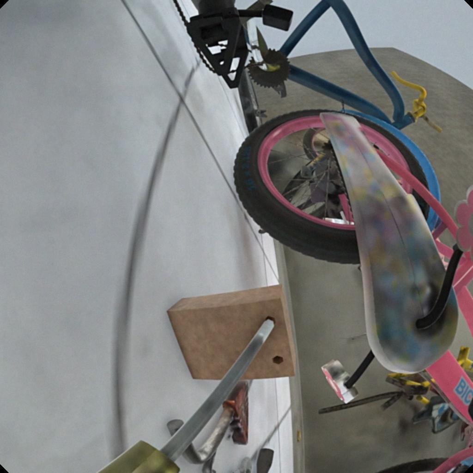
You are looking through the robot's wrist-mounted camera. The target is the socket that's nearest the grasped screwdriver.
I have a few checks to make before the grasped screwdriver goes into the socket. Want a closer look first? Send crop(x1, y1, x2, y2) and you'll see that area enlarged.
crop(210, 270, 310, 370)
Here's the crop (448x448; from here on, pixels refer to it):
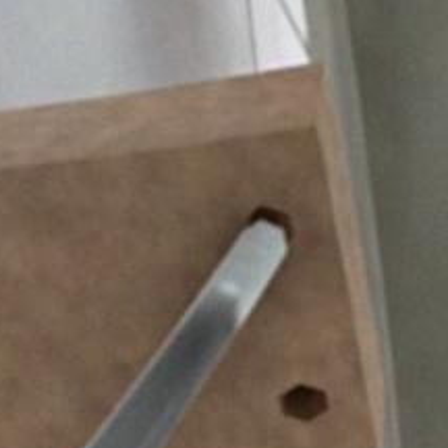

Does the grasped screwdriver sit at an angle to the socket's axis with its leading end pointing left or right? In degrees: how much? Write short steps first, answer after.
Leading end at (265, 240)
30 mm back along its center line: (185, 370)
If it were straight, that would be at (236, 368)
The difference has a component of 49.9 px left
At about 9.01 px/mm, that's 49.9 / 9.01 = 5.5 mm
Its back end leans asin(5.5 / 30) = 11° that way, so its leading end points right
Answer: Right, 11°

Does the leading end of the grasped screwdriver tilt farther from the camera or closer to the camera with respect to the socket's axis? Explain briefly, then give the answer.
If it were straight, the grasped screwdriver would be seen about 30° from end-on
It's seen about 35° from end-on
Its back end leans 35 - 30 = 5° farther from the camera, so its leading end points closer to the camera
Answer: Closer
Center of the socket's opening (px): (265, 229)
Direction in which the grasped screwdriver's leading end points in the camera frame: [0.42, -0.17, 0.89]
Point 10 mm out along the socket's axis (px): (257, 265)
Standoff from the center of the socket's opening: 2.9 mm
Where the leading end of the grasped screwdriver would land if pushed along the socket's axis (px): (267, 229)
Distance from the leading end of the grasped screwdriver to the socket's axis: 0.3 mm
